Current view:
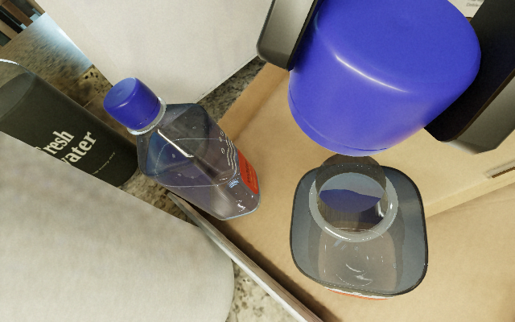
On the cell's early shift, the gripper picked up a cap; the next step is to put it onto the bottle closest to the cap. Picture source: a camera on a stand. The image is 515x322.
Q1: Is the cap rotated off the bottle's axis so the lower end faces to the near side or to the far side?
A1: Far side
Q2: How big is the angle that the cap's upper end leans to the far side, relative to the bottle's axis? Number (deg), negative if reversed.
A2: -4.3
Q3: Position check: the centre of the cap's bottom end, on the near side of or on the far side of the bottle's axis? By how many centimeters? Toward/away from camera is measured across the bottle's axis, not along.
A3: Far side, 0.59 cm
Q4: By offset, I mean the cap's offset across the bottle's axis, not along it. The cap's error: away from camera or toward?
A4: Away from the camera.
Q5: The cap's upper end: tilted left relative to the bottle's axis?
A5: No
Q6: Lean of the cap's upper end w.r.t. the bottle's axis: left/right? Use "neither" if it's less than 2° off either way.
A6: Right
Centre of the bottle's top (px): [348, 180]
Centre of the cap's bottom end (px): [345, 103]
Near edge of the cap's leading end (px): [347, 157]
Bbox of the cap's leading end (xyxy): [286, 58, 403, 158]
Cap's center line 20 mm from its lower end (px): [395, 31]
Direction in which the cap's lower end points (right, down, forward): [-0.11, 0.40, 0.91]
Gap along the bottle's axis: 3.20 cm
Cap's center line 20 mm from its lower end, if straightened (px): [339, 28]
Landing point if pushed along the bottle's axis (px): [349, 164]
